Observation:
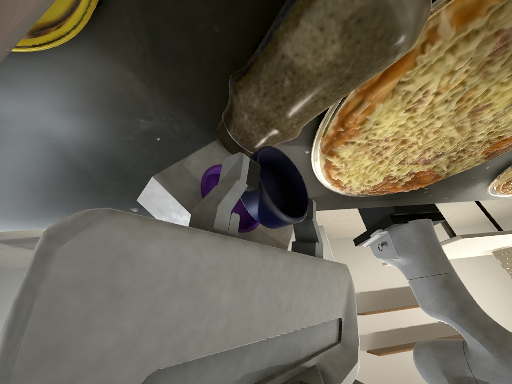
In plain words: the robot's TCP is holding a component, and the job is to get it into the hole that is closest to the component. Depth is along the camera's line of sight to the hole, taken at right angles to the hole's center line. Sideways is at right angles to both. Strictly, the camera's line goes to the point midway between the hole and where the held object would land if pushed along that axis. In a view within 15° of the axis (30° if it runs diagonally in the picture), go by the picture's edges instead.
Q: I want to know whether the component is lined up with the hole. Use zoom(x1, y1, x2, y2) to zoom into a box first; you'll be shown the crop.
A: zoom(190, 110, 360, 280)
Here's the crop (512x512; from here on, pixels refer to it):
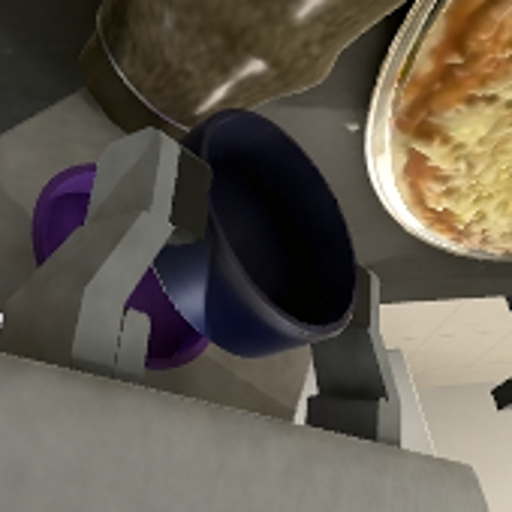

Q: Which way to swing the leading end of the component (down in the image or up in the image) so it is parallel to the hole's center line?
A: down

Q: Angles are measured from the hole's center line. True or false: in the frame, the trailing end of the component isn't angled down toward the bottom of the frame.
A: False

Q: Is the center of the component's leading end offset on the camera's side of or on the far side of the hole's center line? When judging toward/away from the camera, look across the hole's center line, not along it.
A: camera's side
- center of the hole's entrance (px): (136, 260)
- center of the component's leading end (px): (224, 249)
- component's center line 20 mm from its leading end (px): (288, 215)
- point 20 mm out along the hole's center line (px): (179, 226)
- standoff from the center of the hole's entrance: 33 mm
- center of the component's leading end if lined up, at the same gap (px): (211, 202)
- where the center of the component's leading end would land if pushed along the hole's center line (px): (145, 303)
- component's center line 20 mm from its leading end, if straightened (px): (284, 208)
